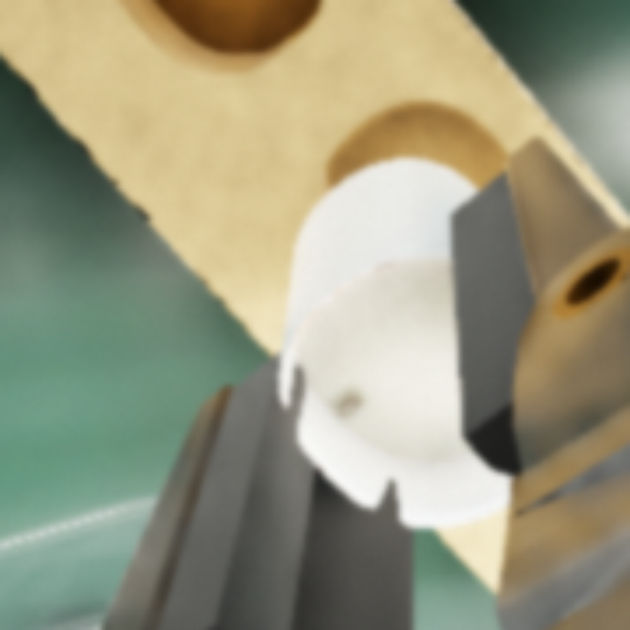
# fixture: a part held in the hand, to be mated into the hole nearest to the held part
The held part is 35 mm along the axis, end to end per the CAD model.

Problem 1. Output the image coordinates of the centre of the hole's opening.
x=428, y=210
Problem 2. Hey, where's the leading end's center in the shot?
x=414, y=274
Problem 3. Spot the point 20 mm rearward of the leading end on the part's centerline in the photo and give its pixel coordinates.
x=424, y=339
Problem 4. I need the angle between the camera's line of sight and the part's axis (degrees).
21
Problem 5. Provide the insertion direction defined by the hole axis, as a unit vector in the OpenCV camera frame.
[-0.07, -0.34, 0.94]
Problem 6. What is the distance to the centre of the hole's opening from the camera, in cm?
19.7 cm
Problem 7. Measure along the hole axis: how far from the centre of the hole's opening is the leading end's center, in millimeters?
Hard to tell from nearly end-on: roughly 16 to 37 mm. A side view would help.
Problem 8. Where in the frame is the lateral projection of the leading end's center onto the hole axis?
x=433, y=269
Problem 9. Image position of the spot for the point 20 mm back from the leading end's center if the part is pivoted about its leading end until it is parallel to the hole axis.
x=417, y=325
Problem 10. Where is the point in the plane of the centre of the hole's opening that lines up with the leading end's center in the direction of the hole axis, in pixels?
x=412, y=214
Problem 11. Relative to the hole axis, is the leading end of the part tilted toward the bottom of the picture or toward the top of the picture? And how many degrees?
5 degrees up
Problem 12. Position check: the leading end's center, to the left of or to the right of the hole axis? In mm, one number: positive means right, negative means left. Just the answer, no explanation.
-2.2
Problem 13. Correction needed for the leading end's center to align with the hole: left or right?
right
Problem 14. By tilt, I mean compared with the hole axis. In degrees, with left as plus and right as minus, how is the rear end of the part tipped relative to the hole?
-2°
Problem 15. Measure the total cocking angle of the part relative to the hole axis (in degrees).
5
